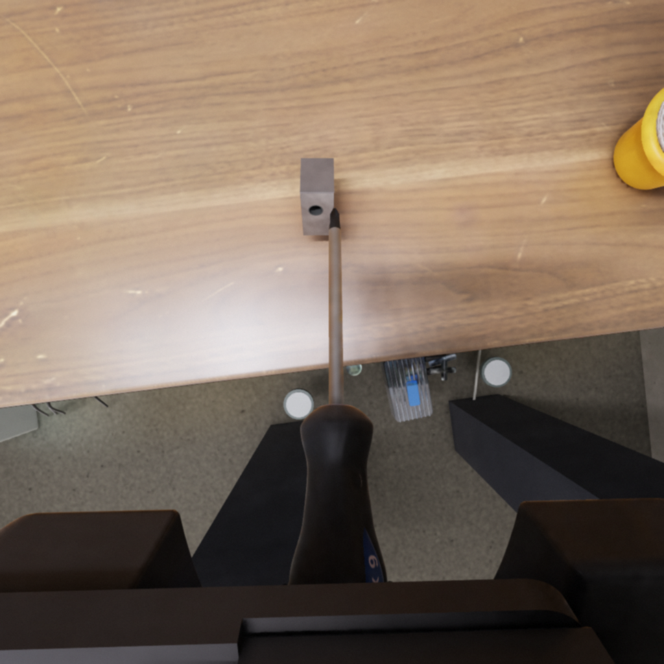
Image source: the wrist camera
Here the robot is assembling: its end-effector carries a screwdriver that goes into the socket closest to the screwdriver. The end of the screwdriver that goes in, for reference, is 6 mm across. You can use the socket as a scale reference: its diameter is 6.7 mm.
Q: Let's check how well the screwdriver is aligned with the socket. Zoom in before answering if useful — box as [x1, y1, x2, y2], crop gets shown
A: [300, 160, 400, 260]
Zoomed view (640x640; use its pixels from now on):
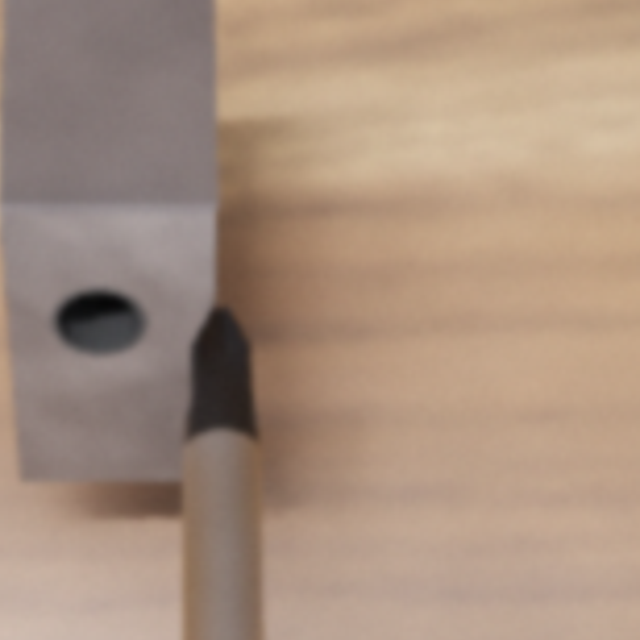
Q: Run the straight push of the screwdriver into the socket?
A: No. Shift the screwdriver 9.6 mm to the left and 3.7 mm further from the camera. Then guide it straight in.
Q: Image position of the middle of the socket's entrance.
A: (99, 322)
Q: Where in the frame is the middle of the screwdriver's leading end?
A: (220, 311)
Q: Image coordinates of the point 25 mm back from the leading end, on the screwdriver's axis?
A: (221, 574)
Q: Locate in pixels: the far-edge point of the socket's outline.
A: (100, 351)
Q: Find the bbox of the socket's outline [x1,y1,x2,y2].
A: [58, 292, 141, 351]
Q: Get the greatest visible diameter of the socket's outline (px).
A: 83 px
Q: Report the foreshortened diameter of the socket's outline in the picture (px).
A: 58 px
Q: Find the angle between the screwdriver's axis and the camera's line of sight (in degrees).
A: 49°
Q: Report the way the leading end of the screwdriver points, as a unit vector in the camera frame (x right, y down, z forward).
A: [0.00, -0.91, 0.41]
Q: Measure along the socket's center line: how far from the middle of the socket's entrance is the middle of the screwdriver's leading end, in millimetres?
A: 2.3 mm
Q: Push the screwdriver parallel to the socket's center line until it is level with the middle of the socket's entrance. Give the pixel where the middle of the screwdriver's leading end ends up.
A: (220, 289)
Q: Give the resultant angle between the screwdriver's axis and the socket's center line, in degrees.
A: 1°
